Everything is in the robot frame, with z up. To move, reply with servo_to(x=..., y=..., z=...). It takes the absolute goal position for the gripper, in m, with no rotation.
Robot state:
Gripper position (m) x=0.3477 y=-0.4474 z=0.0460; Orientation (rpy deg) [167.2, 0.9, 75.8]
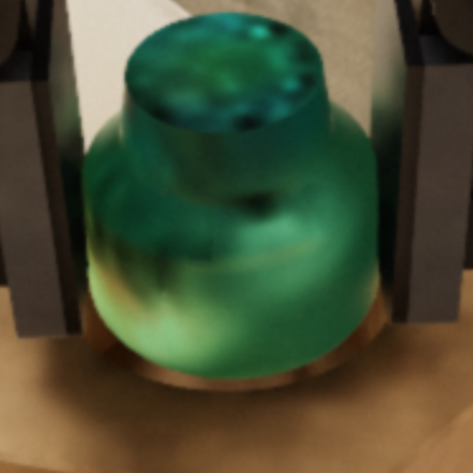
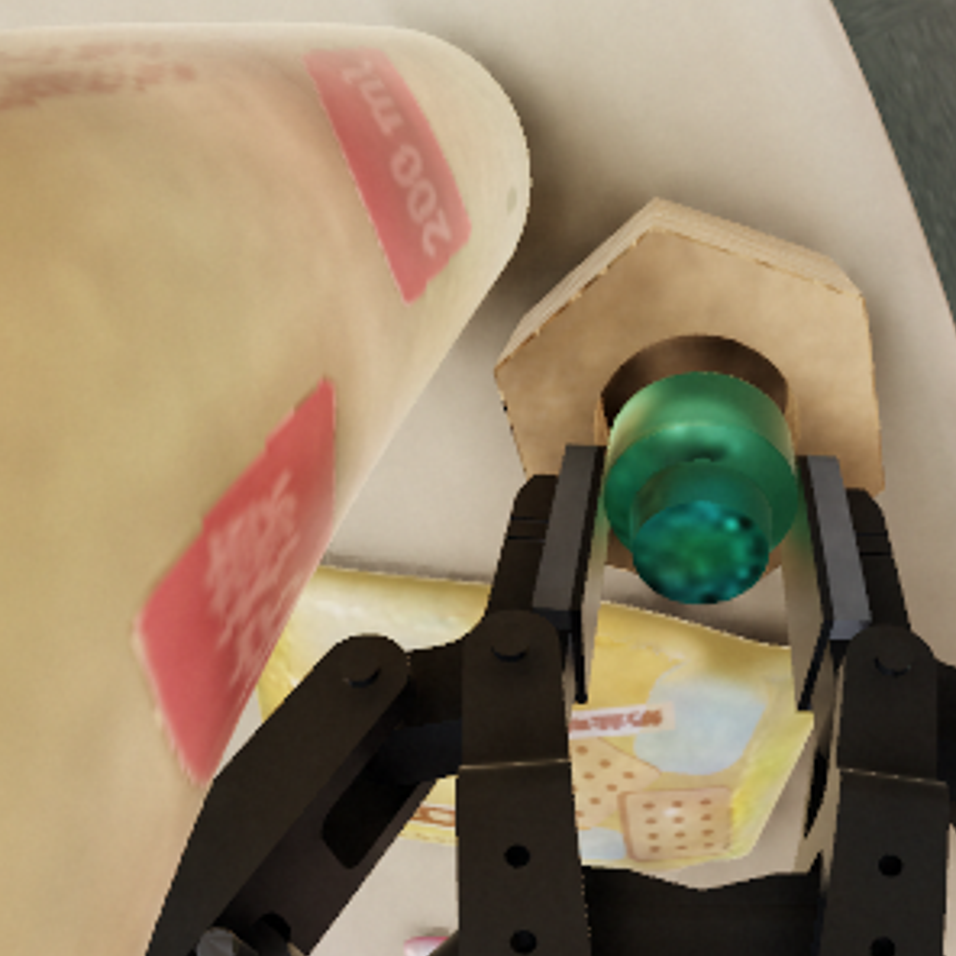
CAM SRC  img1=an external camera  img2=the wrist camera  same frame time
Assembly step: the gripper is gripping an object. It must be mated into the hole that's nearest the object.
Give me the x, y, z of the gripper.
x=0.3477 y=-0.4474 z=0.0460
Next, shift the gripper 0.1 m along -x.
servo_to(x=0.2477, y=-0.4474, z=0.0460)
